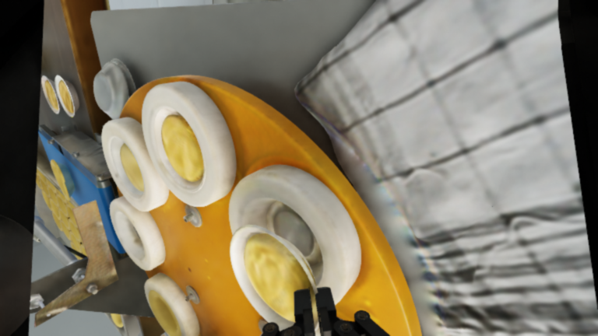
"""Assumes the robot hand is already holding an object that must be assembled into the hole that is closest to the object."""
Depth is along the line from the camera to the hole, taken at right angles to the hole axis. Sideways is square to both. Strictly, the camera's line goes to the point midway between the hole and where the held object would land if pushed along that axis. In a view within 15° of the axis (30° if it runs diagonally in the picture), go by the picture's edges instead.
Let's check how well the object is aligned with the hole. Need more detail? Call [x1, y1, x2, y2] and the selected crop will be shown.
[190, 86, 440, 336]
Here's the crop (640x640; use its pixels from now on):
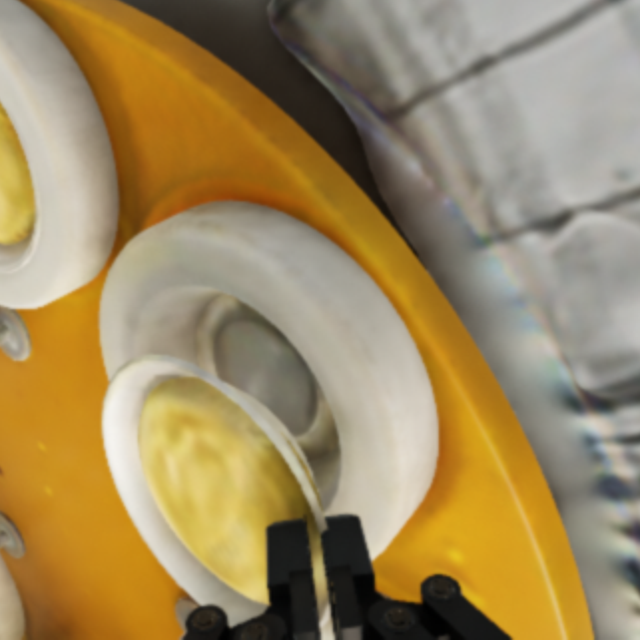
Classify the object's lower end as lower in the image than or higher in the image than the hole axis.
Lower
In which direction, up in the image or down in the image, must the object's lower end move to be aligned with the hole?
Up
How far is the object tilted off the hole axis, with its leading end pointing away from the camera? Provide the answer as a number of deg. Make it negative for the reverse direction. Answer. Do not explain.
-1
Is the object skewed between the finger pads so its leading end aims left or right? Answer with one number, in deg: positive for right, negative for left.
43
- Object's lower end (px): (245, 467)
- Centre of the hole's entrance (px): (229, 409)
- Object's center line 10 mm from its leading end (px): (217, 490)
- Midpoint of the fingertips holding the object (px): (312, 523)
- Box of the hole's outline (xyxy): [139, 286, 340, 527]
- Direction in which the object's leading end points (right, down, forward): [0.63, -0.31, 0.71]
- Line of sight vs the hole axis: 55 degrees
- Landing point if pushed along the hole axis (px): (268, 447)
